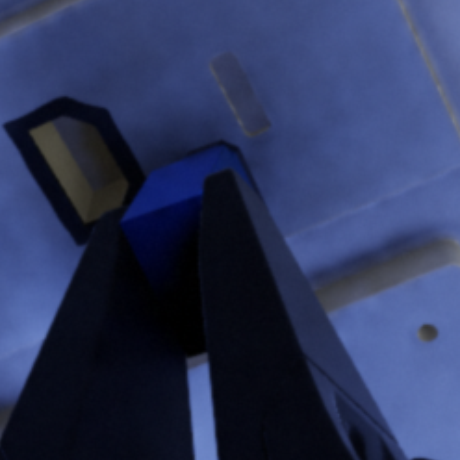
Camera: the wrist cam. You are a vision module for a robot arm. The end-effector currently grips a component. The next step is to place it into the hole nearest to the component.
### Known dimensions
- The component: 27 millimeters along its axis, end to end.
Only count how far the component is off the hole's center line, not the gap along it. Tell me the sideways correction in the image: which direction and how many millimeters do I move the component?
Left, 23.3 mm

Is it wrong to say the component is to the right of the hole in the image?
No

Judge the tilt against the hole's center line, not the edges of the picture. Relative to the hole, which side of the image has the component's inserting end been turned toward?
Right
